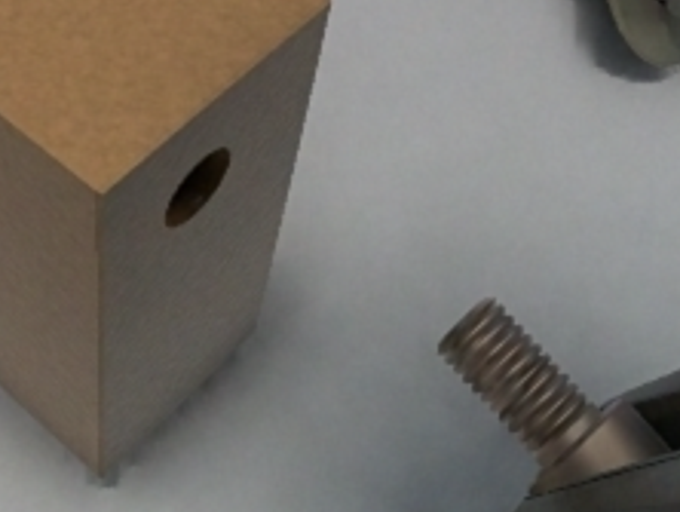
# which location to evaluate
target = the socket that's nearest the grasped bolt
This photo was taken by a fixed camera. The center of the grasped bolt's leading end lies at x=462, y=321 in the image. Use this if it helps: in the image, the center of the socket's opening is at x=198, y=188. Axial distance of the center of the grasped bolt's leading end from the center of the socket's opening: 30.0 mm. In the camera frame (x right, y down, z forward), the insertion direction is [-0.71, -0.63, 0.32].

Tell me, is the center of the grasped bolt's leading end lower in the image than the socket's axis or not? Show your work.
Leading end at x=462, y=321, socket at x=198, y=188
Gap along the axis ≈ 30.0 mm
Pushed straight in, it lands at x=231, y=141
Its miss has a component of 57.9 px toward the top of the picture
Scale that way ≈ 9.61 px/mm
Offset = 57.9 / 9.61 = 6.0 mm
Answer: no

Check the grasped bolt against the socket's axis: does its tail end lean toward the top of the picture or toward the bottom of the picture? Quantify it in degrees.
7° down

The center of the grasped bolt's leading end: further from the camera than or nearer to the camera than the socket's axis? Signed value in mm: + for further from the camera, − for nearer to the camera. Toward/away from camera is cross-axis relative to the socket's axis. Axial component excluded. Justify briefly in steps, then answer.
Leading end at x=462, y=321, socket at x=198, y=188
Gap along the axis ≈ 30.0 mm
Pushed straight in, it lands at x=231, y=141
Its miss has a component of 1.9 px nearer to the camera
Scale that way ≈ 3.22 px/mm
Offset = 1.9 / 3.22 = 0.6 mm
Answer: -0.6

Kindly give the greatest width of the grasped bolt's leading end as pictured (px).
82

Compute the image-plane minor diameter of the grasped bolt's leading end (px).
7

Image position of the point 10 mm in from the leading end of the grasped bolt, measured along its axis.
x=532, y=396

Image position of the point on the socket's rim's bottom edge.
x=167, y=227

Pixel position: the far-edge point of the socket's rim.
x=211, y=197

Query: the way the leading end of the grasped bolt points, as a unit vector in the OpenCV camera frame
[-0.64, -0.72, 0.27]
